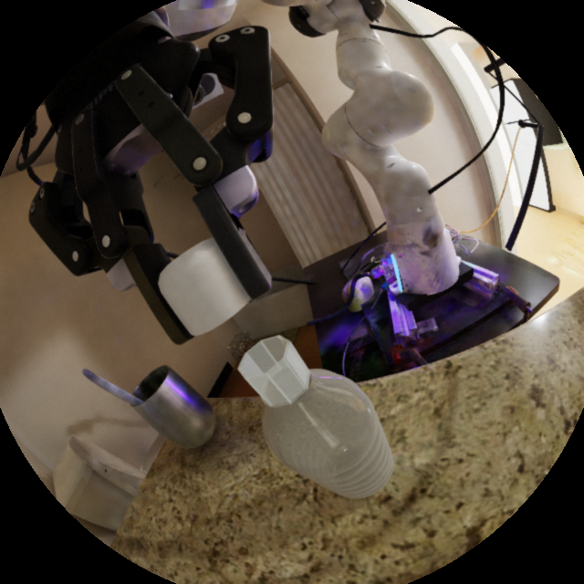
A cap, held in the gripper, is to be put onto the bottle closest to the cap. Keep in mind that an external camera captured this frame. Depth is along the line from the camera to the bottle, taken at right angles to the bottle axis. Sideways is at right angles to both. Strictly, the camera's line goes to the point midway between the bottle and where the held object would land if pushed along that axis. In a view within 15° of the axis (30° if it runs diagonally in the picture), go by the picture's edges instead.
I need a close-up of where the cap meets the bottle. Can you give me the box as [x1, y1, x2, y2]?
[180, 230, 370, 420]
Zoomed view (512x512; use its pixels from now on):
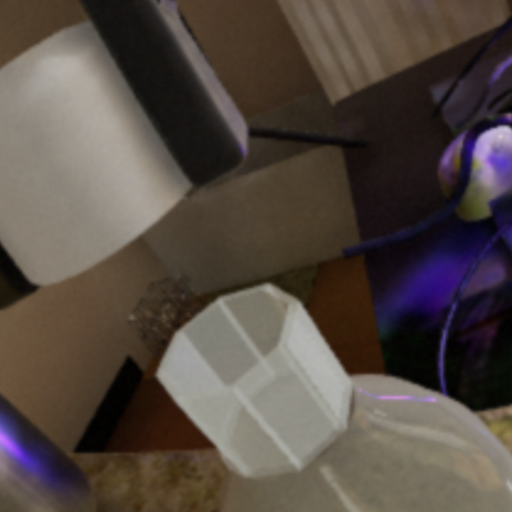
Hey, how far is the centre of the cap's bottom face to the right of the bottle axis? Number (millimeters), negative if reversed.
-2.2
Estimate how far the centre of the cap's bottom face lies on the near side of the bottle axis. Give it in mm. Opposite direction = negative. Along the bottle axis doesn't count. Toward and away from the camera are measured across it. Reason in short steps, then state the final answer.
Leading end at (115, 215), bottle at (224, 339)
Gap along the axis ≈ 22.4 mm
Pushed straight on, it lands at (203, 336)
Its miss has a component of 14.7 px to the far side
Scale that way ≈ 3.53 px/mm
Offset = 14.7 / 3.53 = 4.2 mm
So: -4.2
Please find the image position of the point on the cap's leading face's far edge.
(103, 195)
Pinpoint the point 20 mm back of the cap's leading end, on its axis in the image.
(29, 86)
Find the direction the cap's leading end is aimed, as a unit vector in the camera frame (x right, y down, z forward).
[0.47, 0.81, 0.34]
